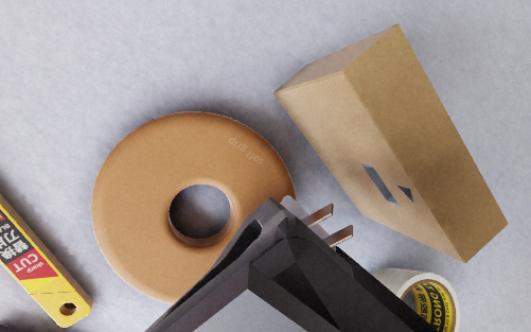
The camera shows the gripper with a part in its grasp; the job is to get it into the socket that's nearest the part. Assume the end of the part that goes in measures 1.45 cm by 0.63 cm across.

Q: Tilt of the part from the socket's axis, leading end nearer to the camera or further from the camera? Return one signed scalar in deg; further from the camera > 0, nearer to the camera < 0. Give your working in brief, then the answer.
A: If it were straight, the part would be seen about 81° from end-on
It's seen about 113° from end-on
Its tail end leans 113 - 81 = 32° further from the camera, so its leading end points nearer to the camera
Final answer: -32
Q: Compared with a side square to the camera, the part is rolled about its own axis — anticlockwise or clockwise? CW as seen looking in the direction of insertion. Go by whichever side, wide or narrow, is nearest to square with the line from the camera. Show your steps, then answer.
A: Across its leading end, its midline runs from [331, 207] to [353, 231]
Square to the camera, that would run from [333, 202] to [351, 236]
So it's rolled about 35° clockwise
Final answer: clockwise
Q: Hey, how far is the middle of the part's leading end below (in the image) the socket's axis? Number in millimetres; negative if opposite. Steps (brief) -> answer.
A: Leading end at [342, 219], socket at [380, 184]
Gap along the axis ≈ 19.7 mm
Pushed straight in, it lands at [381, 185]
Its miss has a component of 1.4 px toward the bottom of the picture
Scale that way ≈ 2.63 px/mm
Offset = 1.4 / 2.63 = 0.5 mm
Final answer: 0.5
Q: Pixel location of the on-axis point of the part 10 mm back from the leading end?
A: [321, 230]
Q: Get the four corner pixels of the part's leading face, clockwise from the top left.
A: [331, 202], [353, 226], [353, 237], [331, 213]
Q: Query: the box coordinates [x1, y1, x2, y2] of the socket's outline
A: [362, 165, 398, 204]
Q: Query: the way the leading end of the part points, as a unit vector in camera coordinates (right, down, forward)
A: [0.79, -0.41, -0.46]
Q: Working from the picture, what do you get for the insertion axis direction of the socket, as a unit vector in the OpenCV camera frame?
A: [0.75, -0.66, 0.08]
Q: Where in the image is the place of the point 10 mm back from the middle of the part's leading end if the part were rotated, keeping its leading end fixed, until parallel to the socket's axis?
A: [323, 237]
